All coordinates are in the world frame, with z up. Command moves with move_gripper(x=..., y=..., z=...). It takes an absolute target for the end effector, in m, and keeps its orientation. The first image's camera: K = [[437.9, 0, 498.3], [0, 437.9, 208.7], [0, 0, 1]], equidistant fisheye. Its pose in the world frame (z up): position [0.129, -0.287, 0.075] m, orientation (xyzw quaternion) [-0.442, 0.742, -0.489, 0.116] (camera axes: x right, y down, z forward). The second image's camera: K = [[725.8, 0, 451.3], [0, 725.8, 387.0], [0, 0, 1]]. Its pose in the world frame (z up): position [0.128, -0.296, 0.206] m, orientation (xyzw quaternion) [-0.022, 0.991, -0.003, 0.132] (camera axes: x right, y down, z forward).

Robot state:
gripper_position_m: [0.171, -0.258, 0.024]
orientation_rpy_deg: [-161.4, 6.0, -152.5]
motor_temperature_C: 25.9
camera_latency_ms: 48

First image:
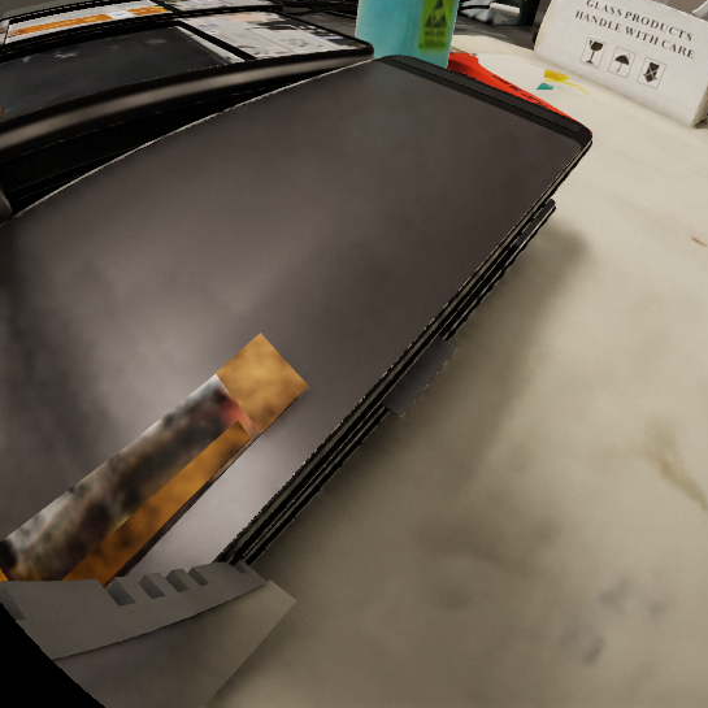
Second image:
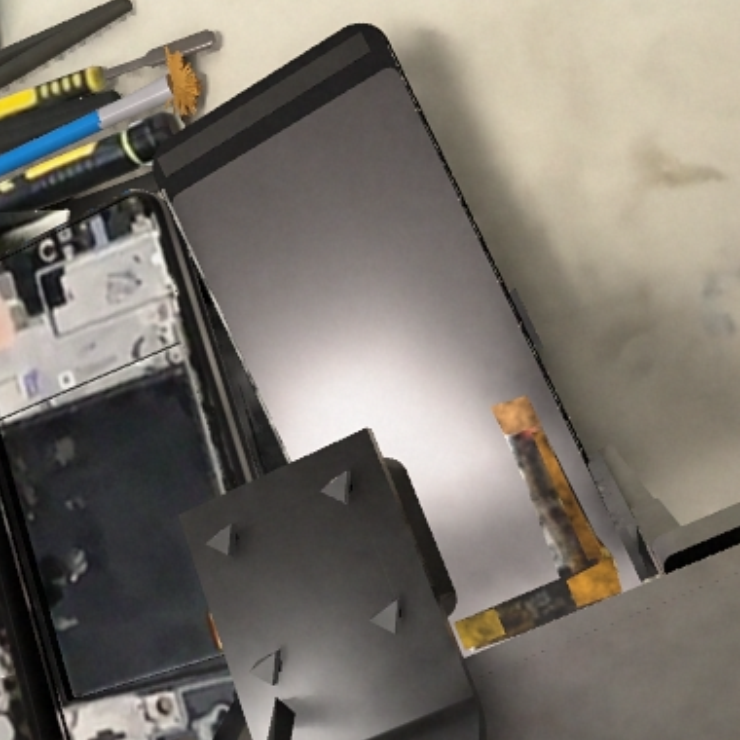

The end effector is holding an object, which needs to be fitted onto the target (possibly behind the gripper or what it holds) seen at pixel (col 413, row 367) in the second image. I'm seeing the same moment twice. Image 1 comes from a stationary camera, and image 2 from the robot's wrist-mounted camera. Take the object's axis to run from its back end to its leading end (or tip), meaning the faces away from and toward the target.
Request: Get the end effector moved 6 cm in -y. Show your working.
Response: Now at [0.171, -0.258, 0.024]
Move by [0.000, -0.060, 0.000]
x: 0.171 + 0.000 = 0.171
y: -0.258 - 0.060 = -0.318
z: 0.024 + 0.000 = 0.024
So: move_gripper(x=0.171, y=-0.318, z=0.024)
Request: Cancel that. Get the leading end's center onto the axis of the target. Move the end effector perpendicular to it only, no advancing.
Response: move_gripper(x=0.167, y=-0.258, z=0.024)
